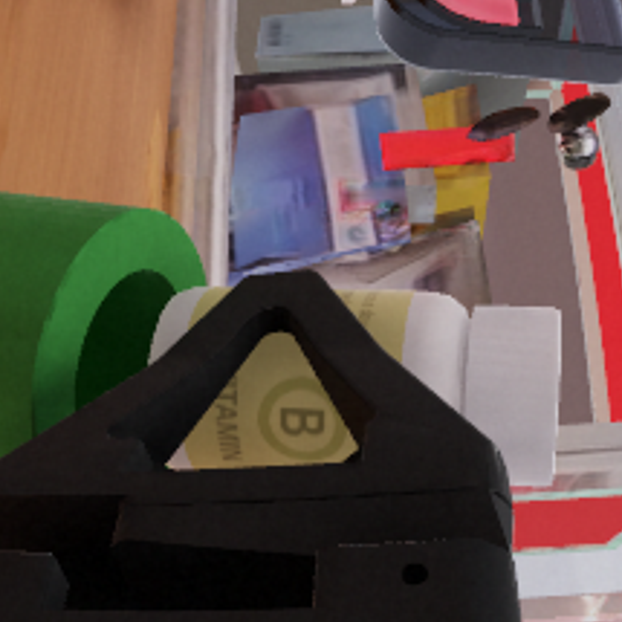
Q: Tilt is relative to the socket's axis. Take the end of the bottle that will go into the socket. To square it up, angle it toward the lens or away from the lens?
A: Away from the lens
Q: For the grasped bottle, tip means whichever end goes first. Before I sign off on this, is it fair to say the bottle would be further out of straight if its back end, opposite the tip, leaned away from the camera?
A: Yes
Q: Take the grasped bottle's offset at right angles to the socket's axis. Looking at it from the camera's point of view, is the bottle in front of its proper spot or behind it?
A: behind
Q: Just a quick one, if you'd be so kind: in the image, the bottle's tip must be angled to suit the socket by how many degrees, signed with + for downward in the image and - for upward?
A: -8°
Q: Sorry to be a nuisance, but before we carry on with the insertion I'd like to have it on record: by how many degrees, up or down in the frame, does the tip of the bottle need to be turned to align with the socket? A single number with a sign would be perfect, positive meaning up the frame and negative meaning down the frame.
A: +8°
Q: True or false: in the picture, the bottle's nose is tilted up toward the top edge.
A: False
